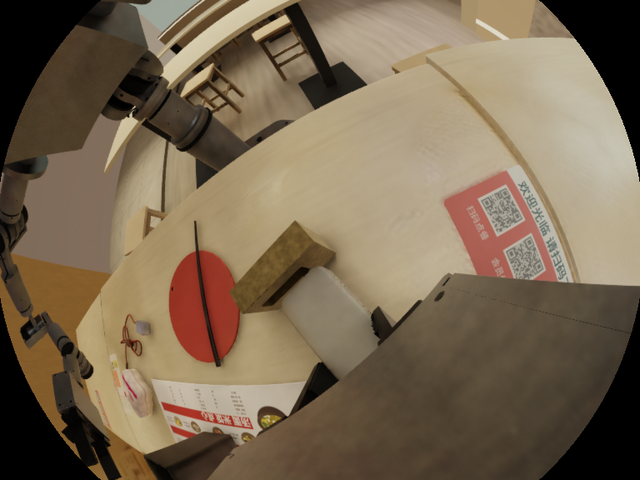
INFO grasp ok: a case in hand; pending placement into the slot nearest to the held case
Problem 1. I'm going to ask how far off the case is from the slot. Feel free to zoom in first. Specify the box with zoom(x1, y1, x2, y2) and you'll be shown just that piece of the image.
zoom(210, 200, 430, 420)
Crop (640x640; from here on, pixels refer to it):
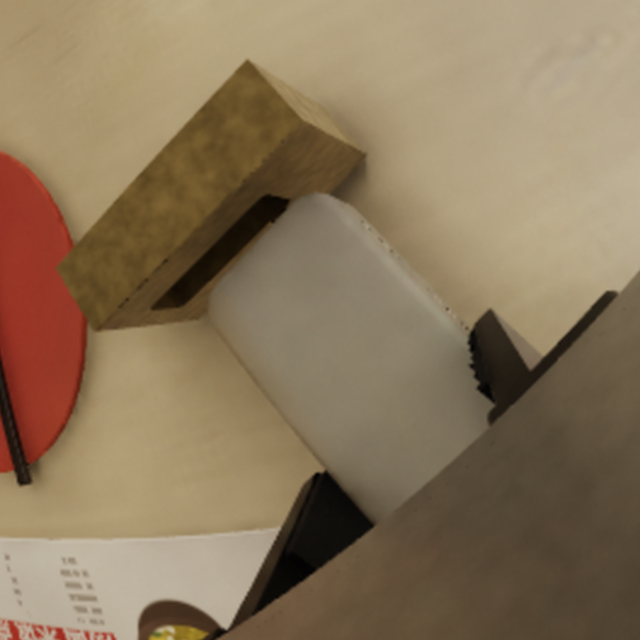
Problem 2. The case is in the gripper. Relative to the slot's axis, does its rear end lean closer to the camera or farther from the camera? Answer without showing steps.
closer
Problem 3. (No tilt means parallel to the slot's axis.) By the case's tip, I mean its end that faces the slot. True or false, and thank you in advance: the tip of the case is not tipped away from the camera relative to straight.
False
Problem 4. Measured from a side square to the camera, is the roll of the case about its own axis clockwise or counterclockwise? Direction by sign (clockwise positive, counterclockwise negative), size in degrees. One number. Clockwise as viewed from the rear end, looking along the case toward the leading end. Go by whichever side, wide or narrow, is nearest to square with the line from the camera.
-16
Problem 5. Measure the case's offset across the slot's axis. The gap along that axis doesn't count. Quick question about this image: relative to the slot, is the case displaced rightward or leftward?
It's displaced rightward.
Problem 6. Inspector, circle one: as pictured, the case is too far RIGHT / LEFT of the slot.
Right
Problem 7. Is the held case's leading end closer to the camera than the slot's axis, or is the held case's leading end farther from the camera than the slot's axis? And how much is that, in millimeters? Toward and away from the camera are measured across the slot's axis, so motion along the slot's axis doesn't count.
Can't tell exactly from this view: somewhere between 16.0 mm closer and 5.0 mm closer. I'd look again from closer, or from another side.
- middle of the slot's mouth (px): (219, 255)
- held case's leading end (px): (266, 246)
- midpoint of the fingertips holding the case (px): (430, 437)
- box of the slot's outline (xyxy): [147, 193, 292, 310]
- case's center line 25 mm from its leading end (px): (315, 304)
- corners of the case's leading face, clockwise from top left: (301, 189), (326, 201), (235, 297), (203, 292)
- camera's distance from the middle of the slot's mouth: 22.3 cm
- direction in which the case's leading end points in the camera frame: [-0.62, -0.61, 0.50]
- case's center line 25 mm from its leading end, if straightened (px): (315, 307)
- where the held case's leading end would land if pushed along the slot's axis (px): (244, 219)
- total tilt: 7 degrees
